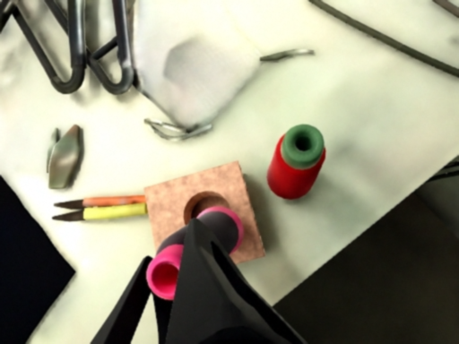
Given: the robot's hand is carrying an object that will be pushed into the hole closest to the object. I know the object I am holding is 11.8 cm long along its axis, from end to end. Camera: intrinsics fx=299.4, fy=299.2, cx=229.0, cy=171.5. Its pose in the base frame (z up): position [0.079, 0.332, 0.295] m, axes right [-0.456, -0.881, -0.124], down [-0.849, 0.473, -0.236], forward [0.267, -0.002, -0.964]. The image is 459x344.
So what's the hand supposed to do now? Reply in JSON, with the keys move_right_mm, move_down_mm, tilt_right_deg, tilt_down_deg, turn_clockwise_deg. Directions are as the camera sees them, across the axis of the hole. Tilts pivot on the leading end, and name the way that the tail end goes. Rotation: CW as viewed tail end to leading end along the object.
{"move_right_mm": -12.7, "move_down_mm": -15.1, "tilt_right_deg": 3, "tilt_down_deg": -12, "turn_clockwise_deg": 0}

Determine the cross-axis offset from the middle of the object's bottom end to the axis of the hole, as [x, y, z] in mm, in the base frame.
[19.2, 4.4, 0.0]

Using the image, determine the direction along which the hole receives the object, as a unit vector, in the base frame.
[0.00, 0.00, -1.00]

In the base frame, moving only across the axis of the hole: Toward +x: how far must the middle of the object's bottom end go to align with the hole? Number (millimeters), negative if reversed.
19
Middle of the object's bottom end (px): (218, 231)
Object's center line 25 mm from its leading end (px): (211, 237)
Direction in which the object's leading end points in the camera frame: [0.17, 0.02, 0.99]
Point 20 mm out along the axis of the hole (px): (202, 211)

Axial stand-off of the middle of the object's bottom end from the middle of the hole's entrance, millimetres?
Unclear from nearly end-on: about 0 to 22 mm. A look from the side would settle it.
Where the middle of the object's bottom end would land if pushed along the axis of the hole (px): (221, 232)
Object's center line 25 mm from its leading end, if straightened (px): (212, 229)
